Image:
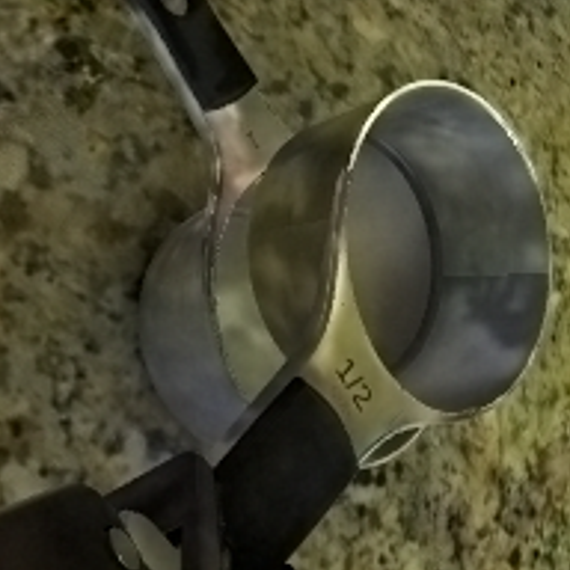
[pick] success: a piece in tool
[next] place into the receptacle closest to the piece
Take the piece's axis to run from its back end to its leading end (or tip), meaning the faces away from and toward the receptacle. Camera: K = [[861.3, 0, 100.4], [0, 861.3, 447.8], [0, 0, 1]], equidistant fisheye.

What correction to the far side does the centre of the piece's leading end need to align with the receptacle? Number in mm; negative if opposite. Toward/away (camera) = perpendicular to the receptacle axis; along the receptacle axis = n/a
14.2

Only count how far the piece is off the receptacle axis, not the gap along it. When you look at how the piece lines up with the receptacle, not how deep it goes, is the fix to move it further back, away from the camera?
Yes

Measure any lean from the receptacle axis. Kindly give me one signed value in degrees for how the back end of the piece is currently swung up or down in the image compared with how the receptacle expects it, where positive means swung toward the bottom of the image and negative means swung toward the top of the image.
+8.0°
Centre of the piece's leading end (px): (349, 257)
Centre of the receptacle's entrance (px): (345, 307)
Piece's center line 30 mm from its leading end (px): (446, 249)
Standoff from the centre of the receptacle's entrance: 21.0 mm
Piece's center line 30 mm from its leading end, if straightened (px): (442, 229)
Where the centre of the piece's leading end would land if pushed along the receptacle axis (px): (294, 273)
